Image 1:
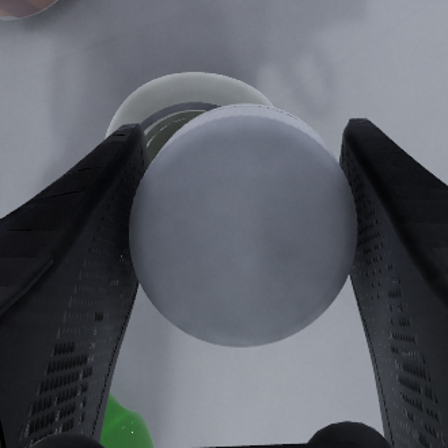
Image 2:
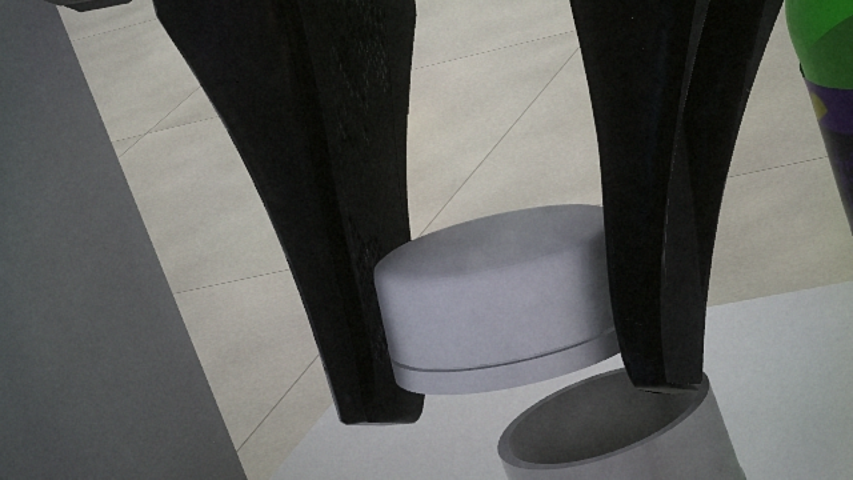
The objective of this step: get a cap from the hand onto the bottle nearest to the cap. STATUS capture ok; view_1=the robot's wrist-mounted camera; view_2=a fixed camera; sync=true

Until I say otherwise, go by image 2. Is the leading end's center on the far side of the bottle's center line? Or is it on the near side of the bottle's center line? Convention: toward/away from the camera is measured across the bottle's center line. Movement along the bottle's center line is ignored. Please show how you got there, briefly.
Leading end at (521, 350), bottle at (602, 414)
Gap along the axis ≈ 11.4 mm
Pushed straight on, it lands at (545, 417)
Its miss has a component of 16.9 px to the far side
Scale that way ≈ 2.44 px/mm
Offset = 16.9 / 2.44 = 6.9 mm
So: far side
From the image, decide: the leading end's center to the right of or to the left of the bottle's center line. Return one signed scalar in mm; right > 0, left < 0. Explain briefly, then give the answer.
Leading end at (521, 350), bottle at (602, 414)
Gap along the axis ≈ 11.4 mm
Pushed straight on, it lands at (545, 417)
Its miss has a component of 54.8 px left
Scale that way ≈ 6.65 px/mm
Offset = 54.8 / 6.65 = 8.2 mm
So: -8.2
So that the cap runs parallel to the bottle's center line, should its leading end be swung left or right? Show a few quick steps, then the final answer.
Leading end at (521, 350)
10 mm back along its center line: (506, 287)
If it were straight, that would be at (499, 291)
The difference has a component of 8.2 px right
At about 6.69 px/mm, that's 8.2 / 6.69 = 1.2 mm
Its tail end leans asin(1.2 / 10) = 7° that way, so its leading end points left
So: right
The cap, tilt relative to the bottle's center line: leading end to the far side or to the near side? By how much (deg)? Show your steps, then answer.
Leading end at (521, 350)
10 mm back along its center line: (506, 287)
If it were straight, that would be at (499, 291)
The difference has a component of 1.8 px to the far side
At about 2.12 px/mm, that's 1.8 / 2.12 = 0.8 mm
Its tail end leans asin(0.8 / 10) = 5° that way, so its leading end points to the near side
So: near side, 5 degrees
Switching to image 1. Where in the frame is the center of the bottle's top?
(193, 181)
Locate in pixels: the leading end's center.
(245, 204)
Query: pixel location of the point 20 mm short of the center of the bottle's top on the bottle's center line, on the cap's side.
(191, 192)
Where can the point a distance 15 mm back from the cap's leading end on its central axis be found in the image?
(244, 228)
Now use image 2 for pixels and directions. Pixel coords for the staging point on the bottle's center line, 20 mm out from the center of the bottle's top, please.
(560, 295)
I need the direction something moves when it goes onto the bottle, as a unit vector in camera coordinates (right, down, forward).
[0.33, 0.90, 0.29]
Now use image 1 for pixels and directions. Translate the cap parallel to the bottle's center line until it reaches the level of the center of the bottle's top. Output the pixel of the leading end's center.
(242, 196)
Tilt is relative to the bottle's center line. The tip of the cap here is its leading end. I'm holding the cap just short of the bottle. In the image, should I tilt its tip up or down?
Down
